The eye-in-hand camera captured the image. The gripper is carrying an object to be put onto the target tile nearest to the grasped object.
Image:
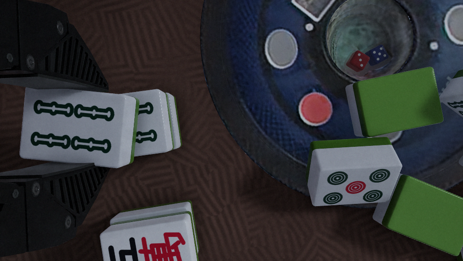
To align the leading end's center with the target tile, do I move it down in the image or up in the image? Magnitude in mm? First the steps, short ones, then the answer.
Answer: Leading end at (92, 126), target tile at (120, 126)
Gap along the axis ≈ 3.4 mm
Pushed straight on, it lands at (94, 126)
Its miss has a component of 0.9 px down in the image
Scale that way ≈ 1.81 px/mm
Offset = 0.9 / 1.81 = 0.5 mm
Answer: up, 0.5 mm

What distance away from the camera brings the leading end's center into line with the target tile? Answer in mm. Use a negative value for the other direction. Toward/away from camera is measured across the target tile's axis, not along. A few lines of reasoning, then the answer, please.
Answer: Leading end at (92, 126), target tile at (120, 126)
Gap along the axis ≈ 3.4 mm
Pushed straight on, it lands at (94, 126)
Its miss has a component of 25.8 px away from the camera
Scale that way ≈ 1.81 px/mm
Offset = 25.8 / 1.81 = 14.3 mm
Answer: -14.3

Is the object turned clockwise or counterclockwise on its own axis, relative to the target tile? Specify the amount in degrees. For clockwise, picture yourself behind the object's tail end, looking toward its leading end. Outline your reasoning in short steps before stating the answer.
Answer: Across its leading end, its midline runs from (88, 159) to (95, 93)
Matched to the target tile, that would run from (96, 158) to (87, 93)
So it's rolled about 14° clockwise
Answer: clockwise, 14°

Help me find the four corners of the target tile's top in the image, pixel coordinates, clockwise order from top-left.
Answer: (71, 99), (160, 88), (168, 152), (79, 164)

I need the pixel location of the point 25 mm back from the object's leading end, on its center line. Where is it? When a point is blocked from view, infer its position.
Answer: (72, 126)

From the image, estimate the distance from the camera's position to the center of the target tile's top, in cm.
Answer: 21.9 cm

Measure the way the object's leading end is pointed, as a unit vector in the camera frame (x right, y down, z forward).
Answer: [0.01, -0.02, 1.00]

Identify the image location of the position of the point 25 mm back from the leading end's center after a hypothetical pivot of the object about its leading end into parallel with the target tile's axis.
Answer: (73, 126)
